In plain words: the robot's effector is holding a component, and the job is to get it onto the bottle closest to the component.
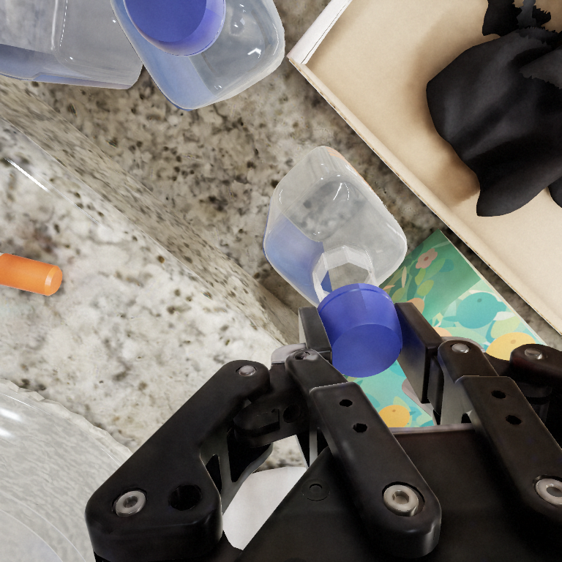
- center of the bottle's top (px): [346, 289]
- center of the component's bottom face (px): [353, 315]
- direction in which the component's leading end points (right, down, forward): [-0.06, -0.53, 0.85]
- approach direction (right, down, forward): [0.02, -0.39, 0.92]
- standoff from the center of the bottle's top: 7.0 mm
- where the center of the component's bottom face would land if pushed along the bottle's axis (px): [351, 307]
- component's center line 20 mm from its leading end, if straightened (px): [361, 341]

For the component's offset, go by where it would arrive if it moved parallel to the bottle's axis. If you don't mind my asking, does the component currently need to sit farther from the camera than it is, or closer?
closer

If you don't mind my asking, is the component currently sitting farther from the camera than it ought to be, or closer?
farther

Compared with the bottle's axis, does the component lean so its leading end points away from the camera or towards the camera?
towards
